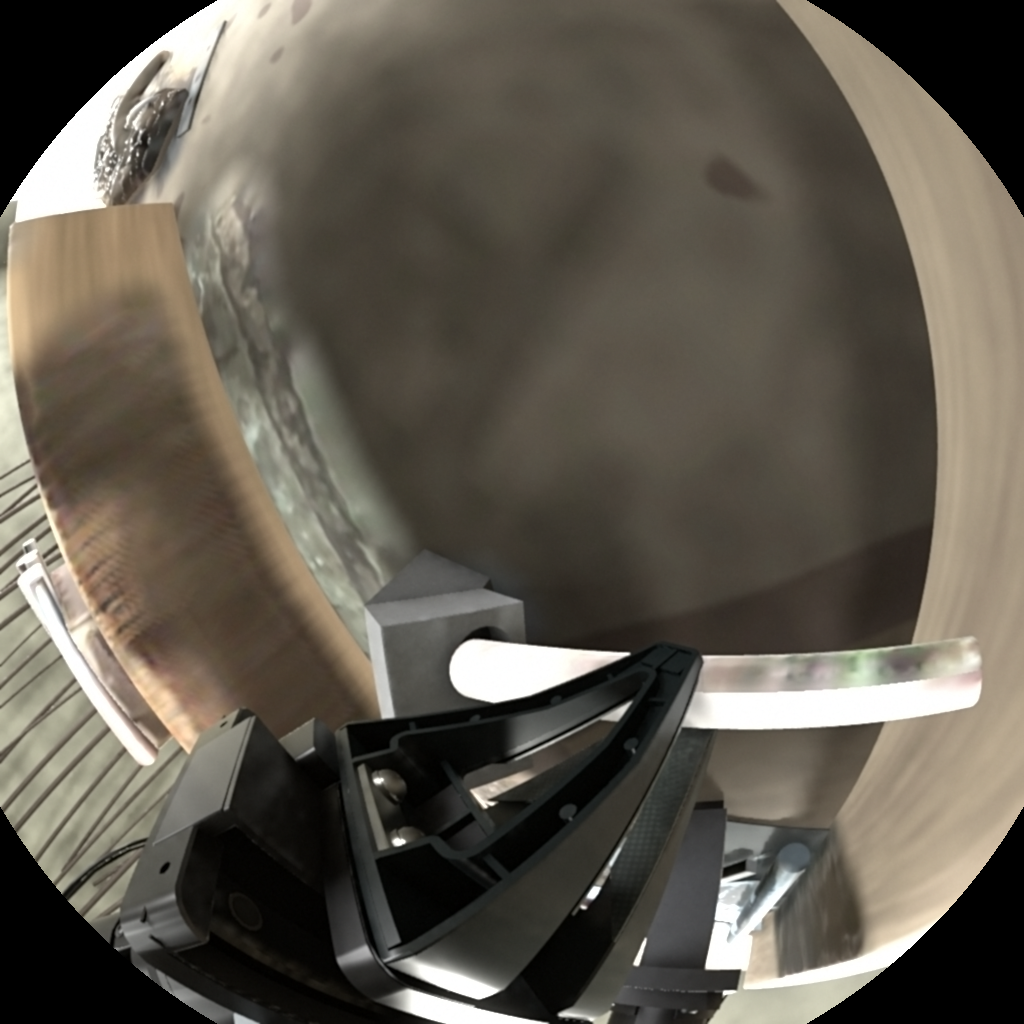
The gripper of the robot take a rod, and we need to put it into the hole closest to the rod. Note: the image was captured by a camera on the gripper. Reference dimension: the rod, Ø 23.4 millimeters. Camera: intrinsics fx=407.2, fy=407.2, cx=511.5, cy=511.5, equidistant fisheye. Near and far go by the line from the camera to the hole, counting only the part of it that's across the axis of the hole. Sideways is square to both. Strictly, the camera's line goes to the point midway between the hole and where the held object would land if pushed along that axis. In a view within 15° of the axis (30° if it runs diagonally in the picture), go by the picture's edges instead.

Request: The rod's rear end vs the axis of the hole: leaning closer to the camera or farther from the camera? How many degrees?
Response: 1° farther
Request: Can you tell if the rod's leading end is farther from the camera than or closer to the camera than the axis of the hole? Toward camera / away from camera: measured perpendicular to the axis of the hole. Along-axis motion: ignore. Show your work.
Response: Leading end at (474, 668), hole at (486, 656)
Gap along the axis ≈ 3.0 mm
Pushed straight in, it lands at (471, 666)
Its miss has a component of 6.4 px closer to the camera
Scale that way ≈ 2.11 px/mm
Offset = 6.4 / 2.11 = 3.0 mm
Answer: closer
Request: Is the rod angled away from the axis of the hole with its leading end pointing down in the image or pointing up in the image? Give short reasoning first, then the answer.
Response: Leading end at (474, 668)
50 mm back along its center line: (567, 682)
If it were straight, that would be at (544, 718)
The difference has a component of 42.9 px up in the image
At about 3.29 px/mm, that's 42.9 / 3.29 = 13.0 mm
Its rear end leans asin(13.0 / 50) = 15° that way, so its leading end points down in the image
Answer: down
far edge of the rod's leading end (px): (494, 682)
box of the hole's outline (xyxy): [456, 625, 514, 686]
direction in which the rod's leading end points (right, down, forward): [-0.63, 0.21, 0.75]
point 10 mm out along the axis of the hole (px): (497, 664)
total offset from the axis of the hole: 7.3 mm
